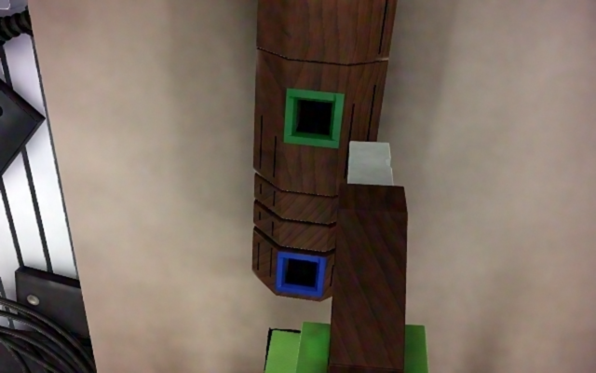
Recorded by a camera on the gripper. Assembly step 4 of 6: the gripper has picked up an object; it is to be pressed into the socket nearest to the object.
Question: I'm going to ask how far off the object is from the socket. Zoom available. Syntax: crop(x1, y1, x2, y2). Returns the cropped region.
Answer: crop(240, 60, 520, 340)
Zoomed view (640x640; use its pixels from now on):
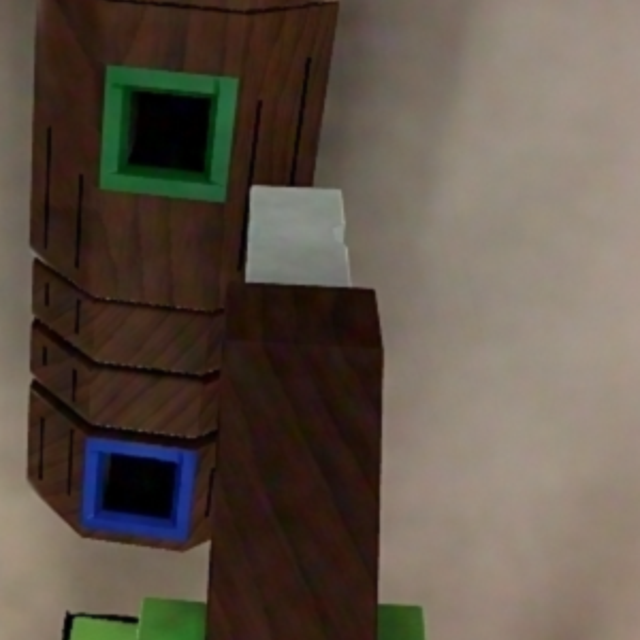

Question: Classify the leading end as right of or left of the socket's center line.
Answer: right

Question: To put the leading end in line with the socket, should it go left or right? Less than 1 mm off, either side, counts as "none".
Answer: left

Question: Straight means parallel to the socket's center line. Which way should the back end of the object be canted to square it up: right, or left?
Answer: It should be canted left.

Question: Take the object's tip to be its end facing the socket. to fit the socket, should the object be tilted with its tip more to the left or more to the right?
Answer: right

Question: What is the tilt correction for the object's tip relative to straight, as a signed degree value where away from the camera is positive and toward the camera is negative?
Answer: +5°

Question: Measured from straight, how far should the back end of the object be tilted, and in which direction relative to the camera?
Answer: 5°, toward the camera

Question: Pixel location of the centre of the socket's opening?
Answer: [166, 135]

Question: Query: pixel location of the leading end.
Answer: [292, 215]

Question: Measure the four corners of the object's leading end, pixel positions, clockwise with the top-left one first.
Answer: [258, 181], [332, 184], [326, 248], [254, 245]

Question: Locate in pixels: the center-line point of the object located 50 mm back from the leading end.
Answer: [296, 440]

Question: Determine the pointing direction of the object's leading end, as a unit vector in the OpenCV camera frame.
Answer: [0.11, -0.51, 0.85]

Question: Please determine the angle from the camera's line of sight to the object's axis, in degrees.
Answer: 27 deg

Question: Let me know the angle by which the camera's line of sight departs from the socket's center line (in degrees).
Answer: 19 deg

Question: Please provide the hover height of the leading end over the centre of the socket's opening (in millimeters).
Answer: 26.6 mm

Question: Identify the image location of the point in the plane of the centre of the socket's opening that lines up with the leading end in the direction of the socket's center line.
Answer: [293, 152]

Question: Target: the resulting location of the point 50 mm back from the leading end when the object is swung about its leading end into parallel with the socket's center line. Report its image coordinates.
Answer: [290, 406]
